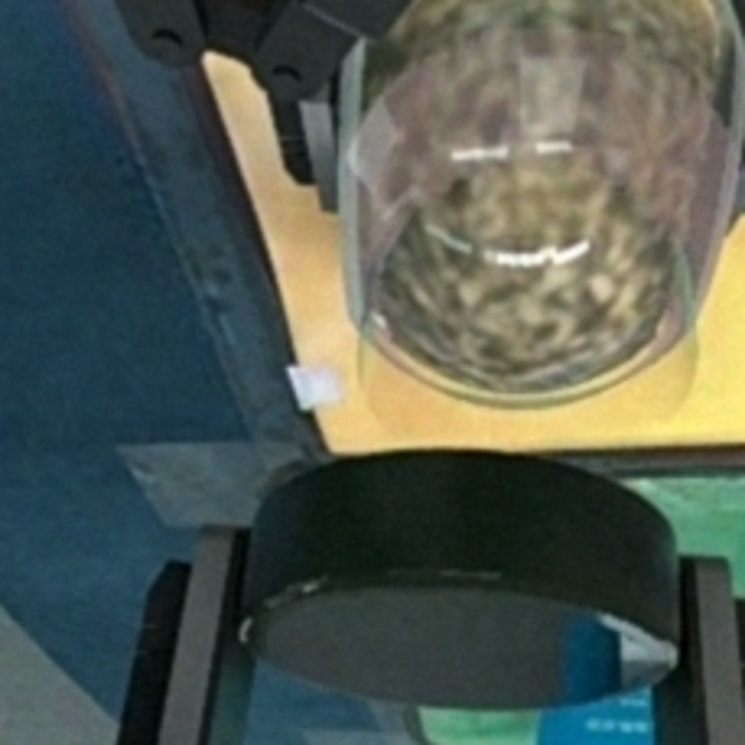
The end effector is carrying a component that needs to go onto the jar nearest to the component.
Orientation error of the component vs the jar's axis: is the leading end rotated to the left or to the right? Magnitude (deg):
1° right
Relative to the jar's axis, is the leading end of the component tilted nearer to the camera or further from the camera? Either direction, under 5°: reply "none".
Nearer
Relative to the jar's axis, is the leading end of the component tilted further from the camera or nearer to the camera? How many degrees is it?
11° nearer
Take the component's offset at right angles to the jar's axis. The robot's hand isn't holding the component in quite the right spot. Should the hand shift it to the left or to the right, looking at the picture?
It should shift it to the right.
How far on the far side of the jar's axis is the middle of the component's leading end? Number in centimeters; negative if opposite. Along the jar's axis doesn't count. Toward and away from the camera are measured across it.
-0.07
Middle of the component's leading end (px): (461, 550)
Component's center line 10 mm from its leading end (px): (457, 610)
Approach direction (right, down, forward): [0.07, -0.85, 0.52]
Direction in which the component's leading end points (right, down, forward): [0.07, -0.93, 0.35]
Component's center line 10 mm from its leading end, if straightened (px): (458, 605)
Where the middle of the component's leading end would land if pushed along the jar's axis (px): (473, 330)
